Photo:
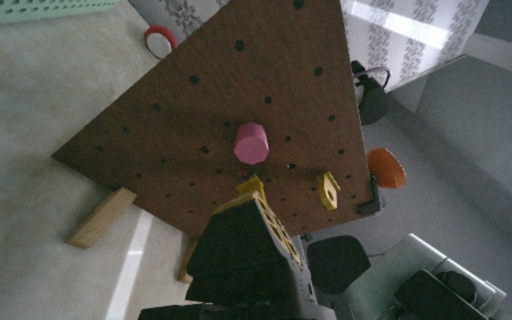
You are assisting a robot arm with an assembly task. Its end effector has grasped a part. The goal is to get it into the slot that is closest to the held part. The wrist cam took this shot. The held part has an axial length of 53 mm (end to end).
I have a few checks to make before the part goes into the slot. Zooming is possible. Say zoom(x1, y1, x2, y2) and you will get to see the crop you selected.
zoom(190, 120, 290, 220)
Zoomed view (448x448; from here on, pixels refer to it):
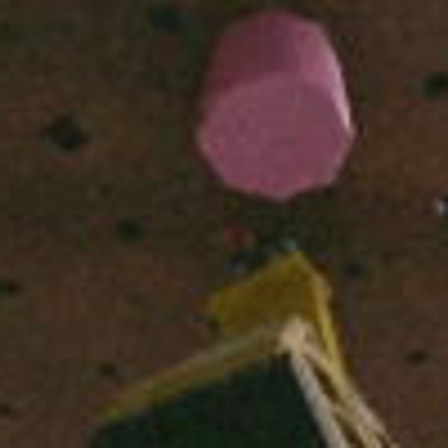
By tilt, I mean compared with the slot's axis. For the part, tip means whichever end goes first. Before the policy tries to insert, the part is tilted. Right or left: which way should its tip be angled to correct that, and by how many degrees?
Right, 7 degrees
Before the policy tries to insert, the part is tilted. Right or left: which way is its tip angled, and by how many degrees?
Left, 7 degrees
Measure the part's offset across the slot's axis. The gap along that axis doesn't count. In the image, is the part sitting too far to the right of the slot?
Yes
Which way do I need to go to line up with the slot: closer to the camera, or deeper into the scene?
Deeper into the scene.
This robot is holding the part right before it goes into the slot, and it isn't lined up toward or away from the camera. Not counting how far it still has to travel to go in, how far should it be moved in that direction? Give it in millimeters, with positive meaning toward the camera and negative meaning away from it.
-3.1 mm
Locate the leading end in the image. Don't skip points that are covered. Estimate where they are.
x=261, y=249
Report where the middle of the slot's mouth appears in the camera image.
x=244, y=251
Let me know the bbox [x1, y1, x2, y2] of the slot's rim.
[209, 220, 278, 279]
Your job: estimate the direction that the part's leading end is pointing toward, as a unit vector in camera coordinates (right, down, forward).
[-0.14, -0.58, 0.80]
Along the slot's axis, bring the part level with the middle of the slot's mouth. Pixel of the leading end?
x=261, y=243
